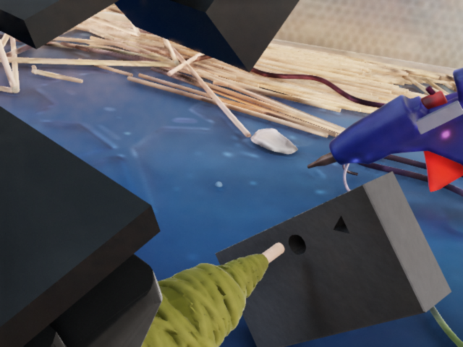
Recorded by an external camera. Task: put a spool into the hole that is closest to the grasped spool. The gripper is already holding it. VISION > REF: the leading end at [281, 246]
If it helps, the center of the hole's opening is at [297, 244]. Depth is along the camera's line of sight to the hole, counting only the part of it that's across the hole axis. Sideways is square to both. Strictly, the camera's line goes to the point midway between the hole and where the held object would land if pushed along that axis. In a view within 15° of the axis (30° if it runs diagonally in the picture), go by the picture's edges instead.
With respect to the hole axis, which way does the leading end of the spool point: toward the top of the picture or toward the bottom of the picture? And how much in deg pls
8 degrees up
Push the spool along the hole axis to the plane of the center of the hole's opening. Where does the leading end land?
[298, 238]
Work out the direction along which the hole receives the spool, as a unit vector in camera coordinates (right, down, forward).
[0.69, -0.23, 0.68]
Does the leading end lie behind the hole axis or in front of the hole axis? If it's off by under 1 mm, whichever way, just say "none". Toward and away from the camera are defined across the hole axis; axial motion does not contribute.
In front
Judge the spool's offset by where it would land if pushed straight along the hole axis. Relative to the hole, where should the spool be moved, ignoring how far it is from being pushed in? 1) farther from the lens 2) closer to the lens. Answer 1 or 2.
1
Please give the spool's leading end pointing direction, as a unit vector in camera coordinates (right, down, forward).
[0.70, -0.41, 0.59]
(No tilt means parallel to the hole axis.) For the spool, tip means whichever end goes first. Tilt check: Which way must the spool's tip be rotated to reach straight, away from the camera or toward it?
The tip must be rotated 8° away from the camera.
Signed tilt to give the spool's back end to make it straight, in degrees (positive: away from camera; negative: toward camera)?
-8°
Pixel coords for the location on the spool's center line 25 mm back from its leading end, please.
[234, 281]
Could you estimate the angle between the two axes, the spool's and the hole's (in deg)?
12
